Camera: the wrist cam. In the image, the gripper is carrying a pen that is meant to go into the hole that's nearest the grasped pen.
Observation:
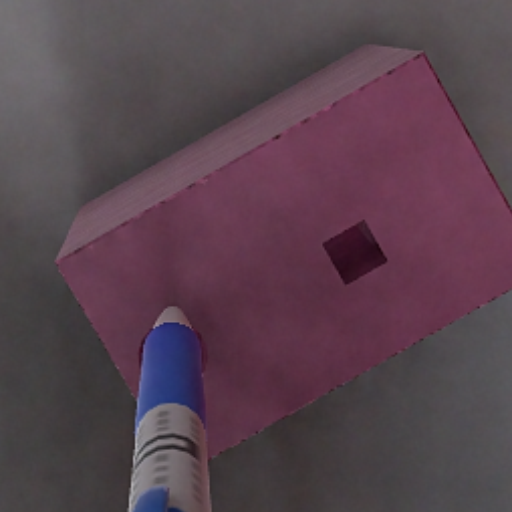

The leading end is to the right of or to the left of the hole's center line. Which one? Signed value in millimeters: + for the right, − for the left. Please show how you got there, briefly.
Leading end at (172, 316), hole at (173, 355)
Gap along the axis ≈ 3.0 mm
Pushed straight in, it lands at (172, 312)
Its miss has a component of 0.0 px to the left
Scale that way ≈ 5.01 px/mm
Offset = 0.0 / 5.01 = 0.0 mm
Answer: 0.0
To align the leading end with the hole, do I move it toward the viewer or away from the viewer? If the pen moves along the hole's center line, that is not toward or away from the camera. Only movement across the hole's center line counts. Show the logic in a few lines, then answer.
Leading end at (172, 316), hole at (173, 355)
Gap along the axis ≈ 3.0 mm
Pushed straight in, it lands at (172, 312)
Its miss has a component of 43.1 px toward the viewer
Scale that way ≈ 4.93 px/mm
Offset = 43.1 / 4.93 = 8.7 mm
Answer: Away
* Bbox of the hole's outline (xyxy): [138, 321, 208, 390]
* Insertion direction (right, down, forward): [-0.01, -0.06, 1.00]
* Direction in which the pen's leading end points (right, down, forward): [0.00, -0.06, 1.00]
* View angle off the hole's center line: 18°
